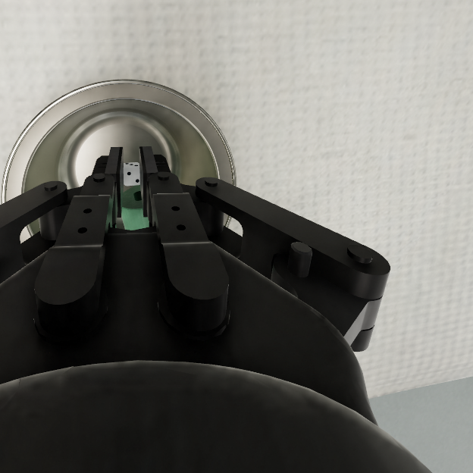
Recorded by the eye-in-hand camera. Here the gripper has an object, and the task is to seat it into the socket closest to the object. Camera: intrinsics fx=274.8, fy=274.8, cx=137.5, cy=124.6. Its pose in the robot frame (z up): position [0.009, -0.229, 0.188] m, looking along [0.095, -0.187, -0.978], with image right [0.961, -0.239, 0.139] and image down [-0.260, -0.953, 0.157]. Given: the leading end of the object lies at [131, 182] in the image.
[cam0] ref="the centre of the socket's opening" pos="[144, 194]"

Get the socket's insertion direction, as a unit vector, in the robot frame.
[0.00, -1.00, 0.00]
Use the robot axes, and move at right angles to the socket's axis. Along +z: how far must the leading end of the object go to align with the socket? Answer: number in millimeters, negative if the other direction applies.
2.3
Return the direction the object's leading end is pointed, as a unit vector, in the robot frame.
[-0.22, -0.97, -0.02]
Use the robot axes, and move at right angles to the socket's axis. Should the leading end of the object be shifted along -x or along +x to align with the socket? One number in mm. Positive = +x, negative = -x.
5.3
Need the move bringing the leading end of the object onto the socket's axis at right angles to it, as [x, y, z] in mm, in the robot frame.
[5.3, 0.0, 2.3]
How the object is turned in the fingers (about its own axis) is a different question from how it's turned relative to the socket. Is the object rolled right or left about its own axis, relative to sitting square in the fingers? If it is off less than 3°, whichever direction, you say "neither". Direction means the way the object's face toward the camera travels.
right
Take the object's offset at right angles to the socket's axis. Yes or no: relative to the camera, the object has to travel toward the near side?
Yes
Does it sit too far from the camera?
Yes.
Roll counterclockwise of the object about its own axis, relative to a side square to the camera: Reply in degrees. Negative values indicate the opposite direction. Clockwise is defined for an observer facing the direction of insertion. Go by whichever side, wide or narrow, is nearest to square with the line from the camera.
9
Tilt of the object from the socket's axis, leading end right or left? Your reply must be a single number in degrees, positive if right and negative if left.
-13
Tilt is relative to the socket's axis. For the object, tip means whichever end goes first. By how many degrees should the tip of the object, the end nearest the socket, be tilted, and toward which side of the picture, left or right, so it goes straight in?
13° to the right
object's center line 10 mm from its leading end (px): [131, 166]
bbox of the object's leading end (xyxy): [121, 178, 142, 187]
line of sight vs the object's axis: 68°
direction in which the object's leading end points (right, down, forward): [0.02, 0.98, 0.18]
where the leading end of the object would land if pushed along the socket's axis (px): [135, 195]
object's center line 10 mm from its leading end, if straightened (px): [127, 167]
